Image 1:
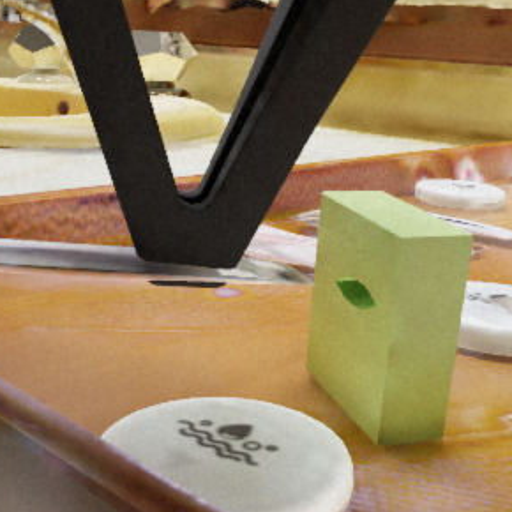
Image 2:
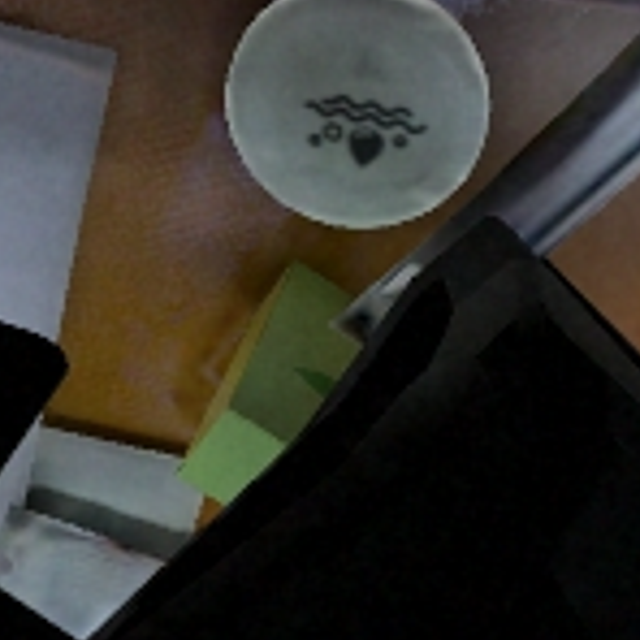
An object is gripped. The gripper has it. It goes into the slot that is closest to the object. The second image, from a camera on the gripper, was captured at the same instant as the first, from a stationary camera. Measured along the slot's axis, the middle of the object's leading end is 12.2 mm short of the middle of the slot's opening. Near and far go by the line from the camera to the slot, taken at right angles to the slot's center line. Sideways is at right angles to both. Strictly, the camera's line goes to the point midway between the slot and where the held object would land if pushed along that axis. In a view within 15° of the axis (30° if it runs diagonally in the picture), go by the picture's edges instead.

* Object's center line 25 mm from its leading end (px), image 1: [171, 265]
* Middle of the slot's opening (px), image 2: [341, 394]
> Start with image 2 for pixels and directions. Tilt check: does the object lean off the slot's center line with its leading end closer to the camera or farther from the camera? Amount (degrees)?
3 degrees farther
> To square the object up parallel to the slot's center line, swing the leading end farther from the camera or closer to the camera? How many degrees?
3 degrees closer
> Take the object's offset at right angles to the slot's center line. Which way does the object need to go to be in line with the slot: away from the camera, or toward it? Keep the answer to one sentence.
It needs to go away from the camera.
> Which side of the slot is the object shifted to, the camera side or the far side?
The camera side, 5 mm.
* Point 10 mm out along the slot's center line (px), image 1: [308, 295]
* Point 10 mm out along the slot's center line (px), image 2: [376, 351]
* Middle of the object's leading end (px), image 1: [302, 273]
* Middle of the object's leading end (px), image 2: [371, 356]
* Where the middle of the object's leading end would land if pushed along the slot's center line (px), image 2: [327, 411]
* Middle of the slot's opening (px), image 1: [355, 292]
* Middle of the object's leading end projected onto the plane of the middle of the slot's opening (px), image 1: [360, 270]
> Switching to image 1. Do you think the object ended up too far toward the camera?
Yes
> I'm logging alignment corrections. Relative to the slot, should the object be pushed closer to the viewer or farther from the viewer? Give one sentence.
It should be pushed farther from the viewer.
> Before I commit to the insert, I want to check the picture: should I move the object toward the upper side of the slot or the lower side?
Move it toward the lower side in the picture.
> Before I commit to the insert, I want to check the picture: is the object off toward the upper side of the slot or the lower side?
It's off toward the upper side in the picture.
